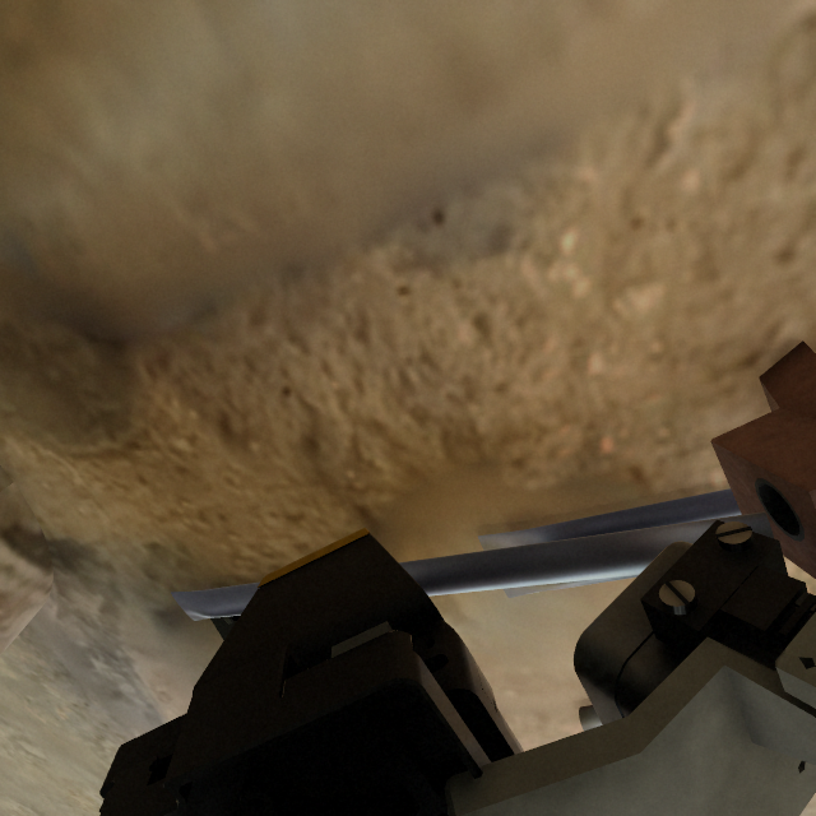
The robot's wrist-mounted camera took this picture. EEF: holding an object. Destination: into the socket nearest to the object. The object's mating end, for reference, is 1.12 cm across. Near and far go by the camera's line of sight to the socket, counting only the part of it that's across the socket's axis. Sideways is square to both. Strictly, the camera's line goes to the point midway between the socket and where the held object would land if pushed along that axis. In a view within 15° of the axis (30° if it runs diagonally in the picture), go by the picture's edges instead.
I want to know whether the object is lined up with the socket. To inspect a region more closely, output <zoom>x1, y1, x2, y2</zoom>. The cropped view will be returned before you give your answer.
<zoom>536, 380, 816, 660</zoom>
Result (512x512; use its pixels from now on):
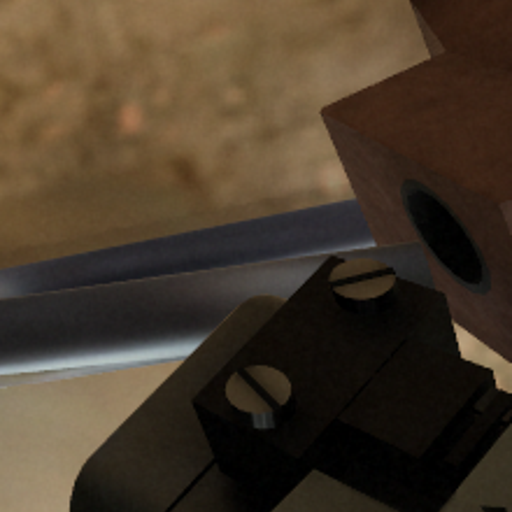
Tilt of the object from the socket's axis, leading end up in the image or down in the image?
down
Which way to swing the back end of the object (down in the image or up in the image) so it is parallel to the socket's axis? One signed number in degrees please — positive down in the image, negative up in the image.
17
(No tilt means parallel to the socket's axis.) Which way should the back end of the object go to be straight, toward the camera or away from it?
Toward the camera, by 16°.
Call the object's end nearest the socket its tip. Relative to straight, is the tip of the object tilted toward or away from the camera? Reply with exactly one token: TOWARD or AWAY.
TOWARD
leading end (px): (432, 284)
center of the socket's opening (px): (443, 236)
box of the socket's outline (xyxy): [407, 189, 482, 285]
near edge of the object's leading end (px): (433, 280)
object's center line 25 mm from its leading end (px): (227, 309)
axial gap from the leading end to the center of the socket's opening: 4.2 mm
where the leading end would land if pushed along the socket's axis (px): (464, 270)
